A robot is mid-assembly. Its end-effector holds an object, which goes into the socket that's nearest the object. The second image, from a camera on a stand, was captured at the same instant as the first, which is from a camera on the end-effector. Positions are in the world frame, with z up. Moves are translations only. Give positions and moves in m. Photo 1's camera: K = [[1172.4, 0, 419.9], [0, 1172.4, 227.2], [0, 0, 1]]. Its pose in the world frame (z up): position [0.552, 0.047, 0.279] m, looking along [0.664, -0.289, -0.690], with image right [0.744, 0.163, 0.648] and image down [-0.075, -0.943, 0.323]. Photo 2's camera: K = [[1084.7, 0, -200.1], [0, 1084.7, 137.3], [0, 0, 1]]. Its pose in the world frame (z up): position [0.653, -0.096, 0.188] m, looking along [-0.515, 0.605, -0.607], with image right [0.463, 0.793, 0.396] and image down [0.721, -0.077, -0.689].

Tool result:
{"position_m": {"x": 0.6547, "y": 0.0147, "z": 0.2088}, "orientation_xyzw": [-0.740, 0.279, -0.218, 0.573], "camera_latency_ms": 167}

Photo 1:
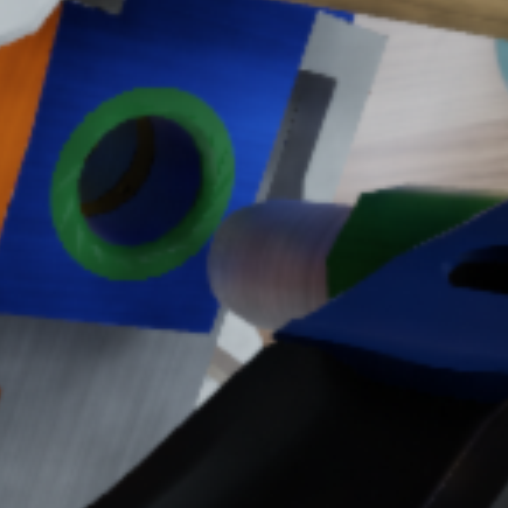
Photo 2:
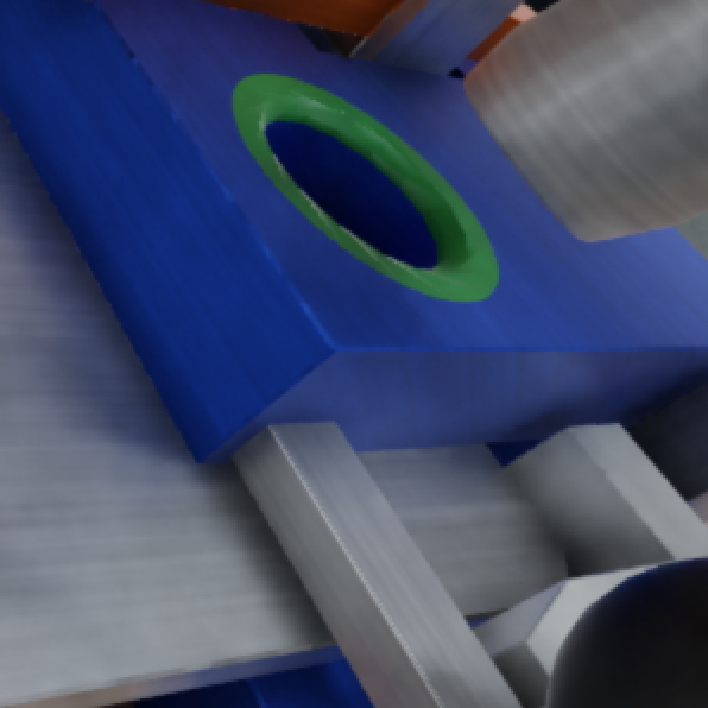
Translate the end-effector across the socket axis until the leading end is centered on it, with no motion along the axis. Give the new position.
{"x": 0.6463, "y": 0.0215, "z": 0.2088}
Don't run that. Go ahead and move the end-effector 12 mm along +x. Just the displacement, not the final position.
{"x": 0.0120, "y": 0.0000, "z": 0.0000}
